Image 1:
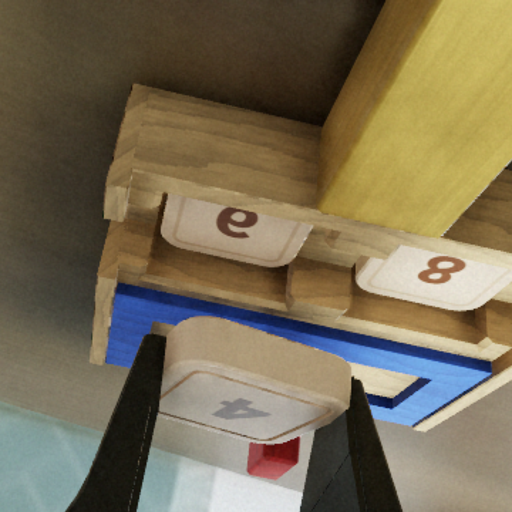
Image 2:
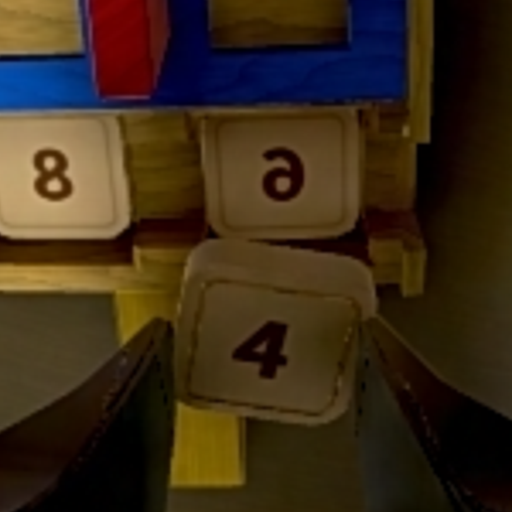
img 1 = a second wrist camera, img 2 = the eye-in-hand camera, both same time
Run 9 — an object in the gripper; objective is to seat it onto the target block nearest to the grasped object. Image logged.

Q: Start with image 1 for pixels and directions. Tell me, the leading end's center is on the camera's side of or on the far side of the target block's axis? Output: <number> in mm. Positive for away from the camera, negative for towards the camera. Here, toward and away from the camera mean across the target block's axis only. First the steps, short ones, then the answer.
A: Image 1: leading end at (240, 364), target block at (237, 222)
Image 2: leading end at (269, 320), target block at (281, 174)
Let g be the gap along the axis, d the offset away from image 1's camera, and s the offset to the right in image 1
s ≈ 4.0 mm
In image 1 it looks 22.3 mm out along the axis: 0.83 g + 0.56 d - 0.01 s = 22.3
In image 2 it looks 22.6 mm out along the axis: 0.47 g - 0.87 d + 0.13 s = 22.6
Solving: g = 32.3 mm, d = -7.9 mm
Answer: -7.9

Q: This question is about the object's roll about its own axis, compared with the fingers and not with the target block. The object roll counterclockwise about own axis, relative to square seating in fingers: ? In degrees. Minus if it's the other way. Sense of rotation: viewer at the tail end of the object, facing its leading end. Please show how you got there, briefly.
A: Across its leading end, its midline runs from (159, 339) to (316, 388)
Square in the fingers, that would run from (154, 346) to (324, 383)
So it's rolled about 12° clockwise
Answer: -12

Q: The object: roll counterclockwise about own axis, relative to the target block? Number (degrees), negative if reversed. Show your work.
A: Across its leading end, its midline runs from (159, 339) to (316, 388)
Matched to the target block, that would run from (154, 347) to (325, 382)
So it's rolled about 13° clockwise
Answer: -13

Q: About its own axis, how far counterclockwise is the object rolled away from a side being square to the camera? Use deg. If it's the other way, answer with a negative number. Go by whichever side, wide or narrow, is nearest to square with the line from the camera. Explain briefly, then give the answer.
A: Across its leading end, its midline runs from (159, 339) to (316, 388)
Square to the camera, that would run from (154, 352) to (328, 377)
So it's rolled about 23° clockwise
Answer: -23
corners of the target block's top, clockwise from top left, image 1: (175, 161), (332, 196), (287, 272), (156, 244)
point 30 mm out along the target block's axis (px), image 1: (216, 366)
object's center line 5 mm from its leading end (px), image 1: (236, 394)
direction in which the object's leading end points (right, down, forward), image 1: [0.16, -0.87, 0.47]
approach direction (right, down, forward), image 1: [0.16, -0.86, 0.48]
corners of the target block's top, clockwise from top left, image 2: (197, 104), (361, 98), (361, 238), (207, 243)
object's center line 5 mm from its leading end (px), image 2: (269, 340)
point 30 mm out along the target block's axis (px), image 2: (285, 267)
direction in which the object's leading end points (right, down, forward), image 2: [0.02, -0.30, 0.95]
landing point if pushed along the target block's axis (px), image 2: (268, 215)
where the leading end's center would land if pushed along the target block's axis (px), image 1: (261, 201)

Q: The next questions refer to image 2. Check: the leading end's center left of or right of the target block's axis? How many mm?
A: 2.6 mm left

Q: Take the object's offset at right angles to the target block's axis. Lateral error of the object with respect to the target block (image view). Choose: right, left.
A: Left
